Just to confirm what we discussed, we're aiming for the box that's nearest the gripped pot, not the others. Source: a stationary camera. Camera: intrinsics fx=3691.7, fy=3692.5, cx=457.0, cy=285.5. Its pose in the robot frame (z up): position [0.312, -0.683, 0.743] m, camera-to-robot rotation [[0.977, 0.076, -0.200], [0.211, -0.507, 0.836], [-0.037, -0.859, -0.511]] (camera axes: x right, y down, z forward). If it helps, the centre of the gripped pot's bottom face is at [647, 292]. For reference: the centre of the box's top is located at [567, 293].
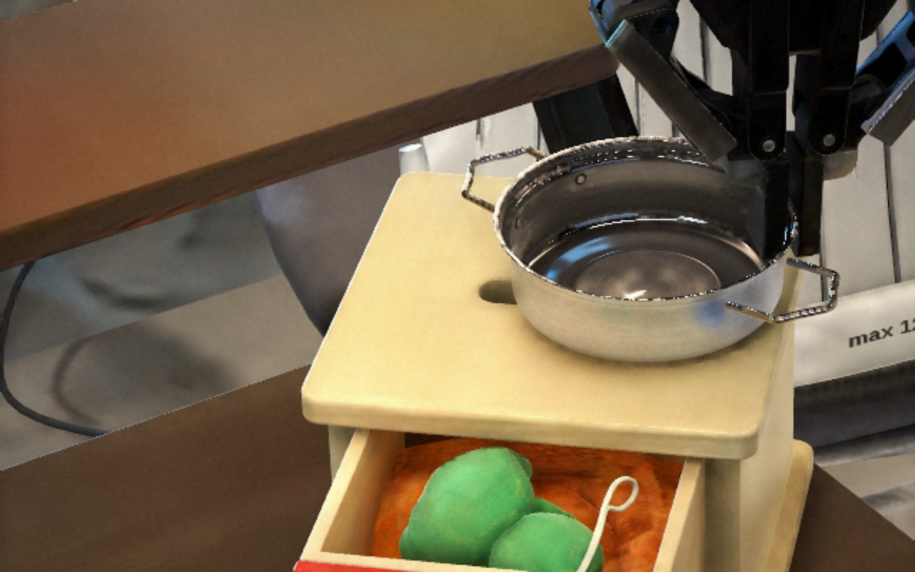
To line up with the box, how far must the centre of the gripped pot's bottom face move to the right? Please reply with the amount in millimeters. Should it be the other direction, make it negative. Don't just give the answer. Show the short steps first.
Lower end at [647, 292], box at [567, 293]
Gap along the axis ≈ 2.7 mm
Pushed straight on, it lands at [647, 299]
Its miss has a component of 80.2 px to the right
Scale that way ≈ 3.01 px/mm
Offset = 80.2 / 3.01 = 26.6 mm
=> -26.6
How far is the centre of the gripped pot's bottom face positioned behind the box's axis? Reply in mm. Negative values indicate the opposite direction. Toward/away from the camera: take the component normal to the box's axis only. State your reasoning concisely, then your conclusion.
Lower end at [647, 292], box at [567, 293]
Gap along the axis ≈ 2.7 mm
Pushed straight on, it lands at [647, 299]
Its miss has a component of 7.4 px toward the viewer
Scale that way ≈ 1.55 px/mm
Offset = 7.4 / 1.55 = 4.8 mm
=> -4.8
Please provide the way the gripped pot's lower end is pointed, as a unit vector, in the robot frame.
[-0.01, 0.05, -1.00]
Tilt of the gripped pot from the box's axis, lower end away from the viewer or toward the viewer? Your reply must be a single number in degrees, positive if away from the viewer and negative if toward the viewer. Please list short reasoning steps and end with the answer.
If it were straight, the gripped pot would be seen about 59° from end-on
It's seen about 56° from end-on
Its rear end leans 59 - 56 = 3° toward the viewer, so its lower end points away from the viewer
=> +3
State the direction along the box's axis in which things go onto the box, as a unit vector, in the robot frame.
[0.00, 0.00, -1.00]
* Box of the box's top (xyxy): [295, 168, 817, 434]
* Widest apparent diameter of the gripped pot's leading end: 258 px
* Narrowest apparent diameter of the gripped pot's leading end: 142 px
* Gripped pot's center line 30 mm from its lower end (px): [646, 215]
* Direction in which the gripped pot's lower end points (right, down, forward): [0.04, 0.83, 0.55]
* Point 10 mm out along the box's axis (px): [566, 267]
